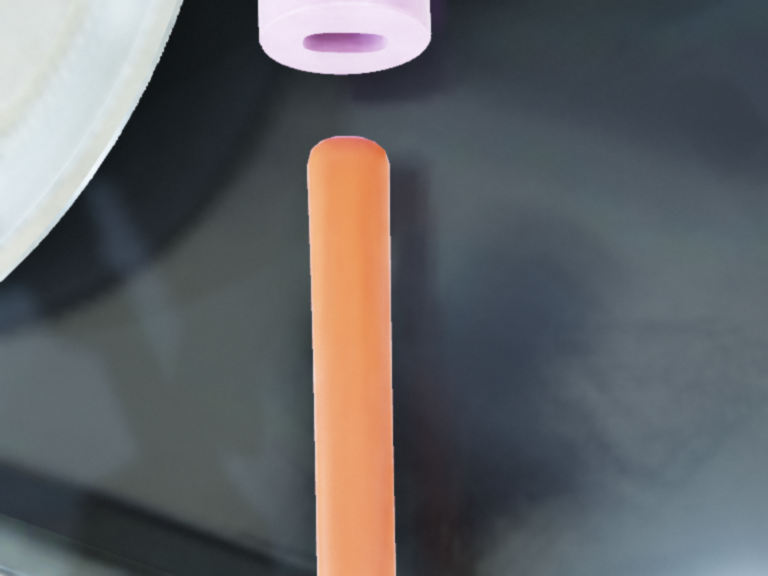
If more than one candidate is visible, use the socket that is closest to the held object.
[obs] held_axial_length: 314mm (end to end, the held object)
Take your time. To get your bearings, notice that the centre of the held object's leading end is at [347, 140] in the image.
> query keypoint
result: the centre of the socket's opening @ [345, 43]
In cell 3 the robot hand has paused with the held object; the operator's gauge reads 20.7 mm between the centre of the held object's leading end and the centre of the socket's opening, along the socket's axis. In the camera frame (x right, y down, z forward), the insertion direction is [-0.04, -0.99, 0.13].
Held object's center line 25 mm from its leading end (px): [350, 256]
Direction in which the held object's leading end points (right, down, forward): [-0.03, -0.95, 0.30]
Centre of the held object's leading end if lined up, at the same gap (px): [349, 140]
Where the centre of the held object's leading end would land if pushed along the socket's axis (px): [344, 43]
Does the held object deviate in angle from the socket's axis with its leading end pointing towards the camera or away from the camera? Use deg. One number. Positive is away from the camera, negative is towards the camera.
10
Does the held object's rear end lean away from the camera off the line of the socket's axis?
No
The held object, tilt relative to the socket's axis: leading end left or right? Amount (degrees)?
1° right
